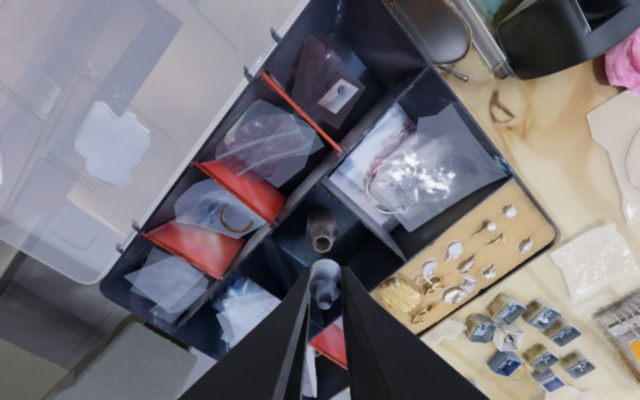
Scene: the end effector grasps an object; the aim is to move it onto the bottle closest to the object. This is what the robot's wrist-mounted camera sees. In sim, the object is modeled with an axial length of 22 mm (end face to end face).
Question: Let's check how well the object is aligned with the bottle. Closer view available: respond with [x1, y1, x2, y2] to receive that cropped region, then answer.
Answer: [280, 210, 380, 310]
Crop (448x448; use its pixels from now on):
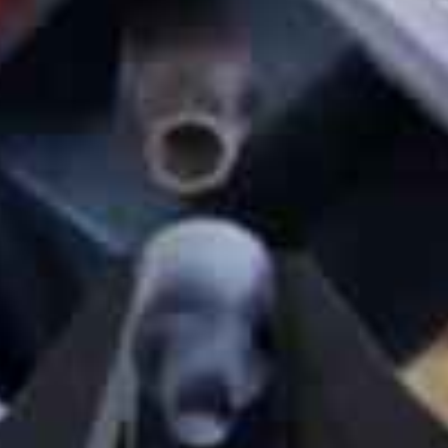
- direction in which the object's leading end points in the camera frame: [0.05, -0.31, 0.95]
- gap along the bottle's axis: 22.0 mm
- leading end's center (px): [207, 279]
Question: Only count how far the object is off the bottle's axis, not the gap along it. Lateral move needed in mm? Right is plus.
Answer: -1.3 mm
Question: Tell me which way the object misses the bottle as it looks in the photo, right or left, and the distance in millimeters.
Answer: Right, 1.3 millimeters
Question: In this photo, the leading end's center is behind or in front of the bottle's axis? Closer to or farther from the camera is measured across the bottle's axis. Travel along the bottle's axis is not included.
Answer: behind
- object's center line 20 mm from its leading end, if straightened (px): [214, 413]
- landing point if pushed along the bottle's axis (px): [201, 177]
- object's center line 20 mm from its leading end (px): [201, 411]
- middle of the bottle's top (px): [190, 152]
